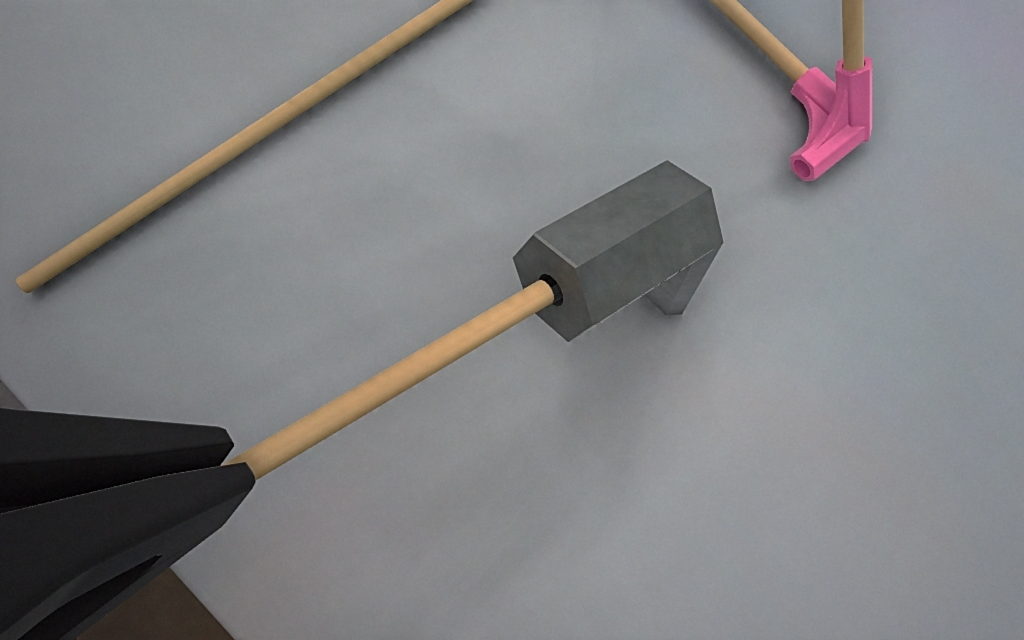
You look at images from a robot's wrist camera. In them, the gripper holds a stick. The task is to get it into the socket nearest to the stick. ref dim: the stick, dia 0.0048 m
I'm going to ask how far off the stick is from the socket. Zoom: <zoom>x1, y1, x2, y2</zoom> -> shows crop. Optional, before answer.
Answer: <zoom>380, 190, 620, 430</zoom>
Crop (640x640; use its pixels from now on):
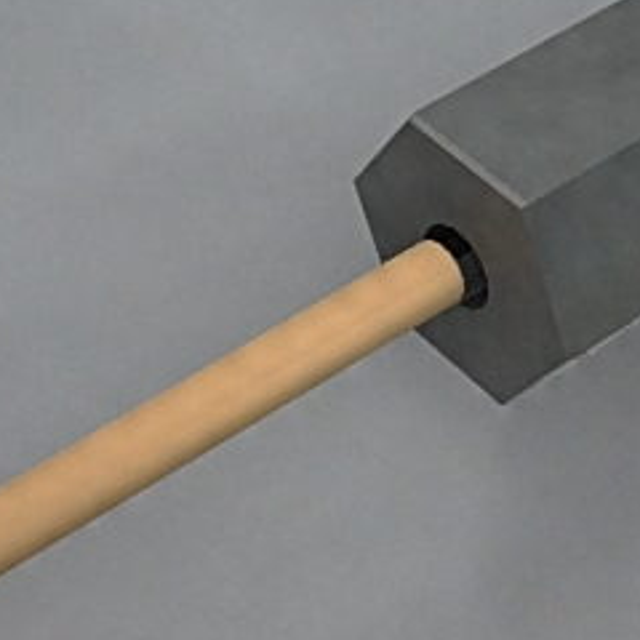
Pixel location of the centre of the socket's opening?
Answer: [456, 267]
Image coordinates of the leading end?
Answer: [444, 268]
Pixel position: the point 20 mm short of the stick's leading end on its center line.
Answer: [205, 409]
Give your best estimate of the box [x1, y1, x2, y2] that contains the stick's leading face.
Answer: [423, 238, 466, 298]
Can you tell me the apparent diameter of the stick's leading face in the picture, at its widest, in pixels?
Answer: 69
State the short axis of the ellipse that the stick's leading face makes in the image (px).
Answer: 29
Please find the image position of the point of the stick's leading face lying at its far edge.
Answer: [432, 276]
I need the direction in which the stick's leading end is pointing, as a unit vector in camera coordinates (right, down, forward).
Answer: [0.80, -0.47, 0.38]
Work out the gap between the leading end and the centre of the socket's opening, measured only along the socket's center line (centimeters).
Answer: 0.25
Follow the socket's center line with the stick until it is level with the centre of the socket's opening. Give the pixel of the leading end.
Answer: [471, 252]
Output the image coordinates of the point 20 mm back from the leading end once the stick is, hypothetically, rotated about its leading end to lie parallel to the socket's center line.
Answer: [212, 407]
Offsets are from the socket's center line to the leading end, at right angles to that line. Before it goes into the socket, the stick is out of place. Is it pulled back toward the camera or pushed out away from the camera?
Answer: Pulled back
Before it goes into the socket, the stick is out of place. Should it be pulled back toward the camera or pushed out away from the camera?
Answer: Pushed out
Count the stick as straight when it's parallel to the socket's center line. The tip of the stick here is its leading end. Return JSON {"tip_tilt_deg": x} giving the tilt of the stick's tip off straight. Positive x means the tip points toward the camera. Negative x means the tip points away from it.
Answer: {"tip_tilt_deg": 4}
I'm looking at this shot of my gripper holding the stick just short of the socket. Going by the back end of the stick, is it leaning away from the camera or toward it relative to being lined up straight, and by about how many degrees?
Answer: Away from the camera, 4°
